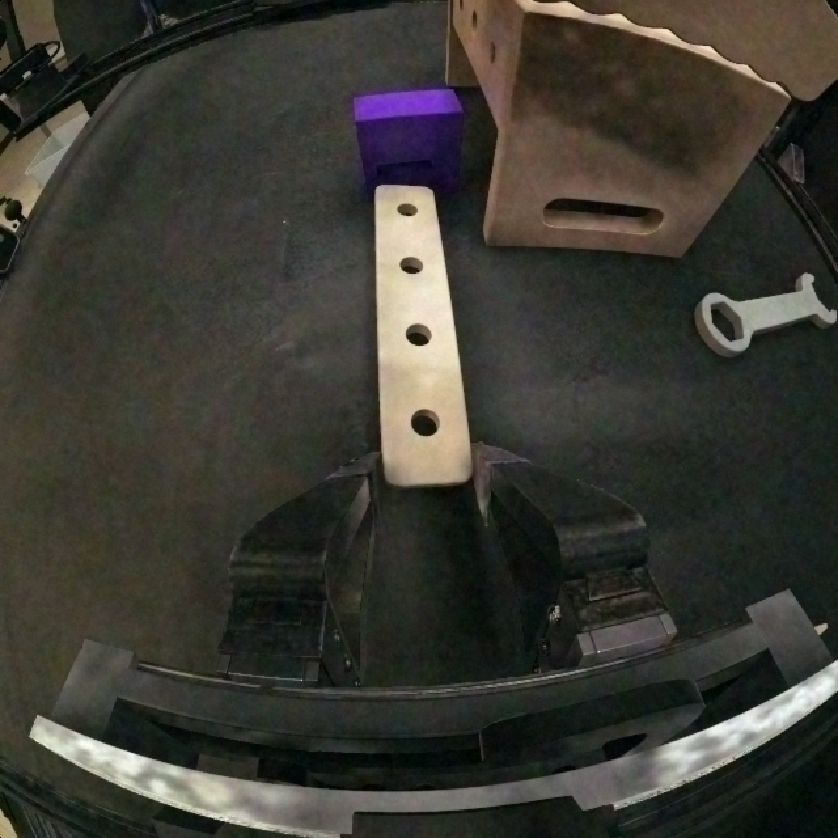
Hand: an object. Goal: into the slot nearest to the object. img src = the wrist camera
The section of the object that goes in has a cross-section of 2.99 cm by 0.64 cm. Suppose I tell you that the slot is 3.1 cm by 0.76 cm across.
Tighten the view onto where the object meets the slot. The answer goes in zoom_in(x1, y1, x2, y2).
zoom_in(280, 80, 520, 320)
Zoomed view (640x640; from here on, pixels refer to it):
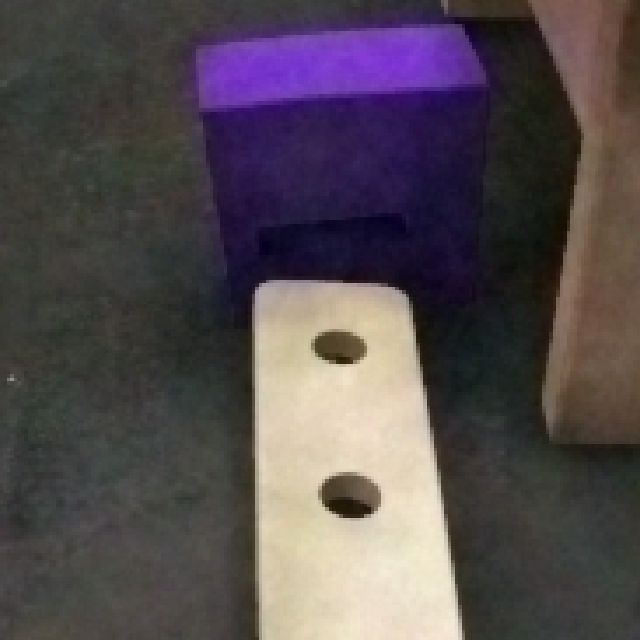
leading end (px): (328, 291)
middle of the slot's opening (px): (333, 234)
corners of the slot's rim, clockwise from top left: (254, 229), (409, 213), (409, 241), (258, 257)
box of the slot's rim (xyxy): [254, 213, 409, 257]
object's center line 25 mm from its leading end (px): (336, 371)
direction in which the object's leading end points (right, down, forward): [-0.07, -0.93, 0.35]
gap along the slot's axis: 15.2 mm
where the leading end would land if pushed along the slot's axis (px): (320, 247)
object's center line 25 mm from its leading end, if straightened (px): (345, 375)

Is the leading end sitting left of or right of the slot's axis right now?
left

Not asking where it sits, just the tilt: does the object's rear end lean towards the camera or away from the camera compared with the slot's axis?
towards

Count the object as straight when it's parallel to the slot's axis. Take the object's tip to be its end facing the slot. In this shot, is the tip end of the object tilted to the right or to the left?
It's tilted to the right.

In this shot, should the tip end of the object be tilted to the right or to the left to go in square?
It should be tilted to the left.

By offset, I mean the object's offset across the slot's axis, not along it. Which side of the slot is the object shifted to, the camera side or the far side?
The far side, 2.8 mm.

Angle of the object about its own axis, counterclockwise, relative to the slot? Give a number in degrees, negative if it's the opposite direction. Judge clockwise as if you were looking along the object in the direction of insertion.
-8
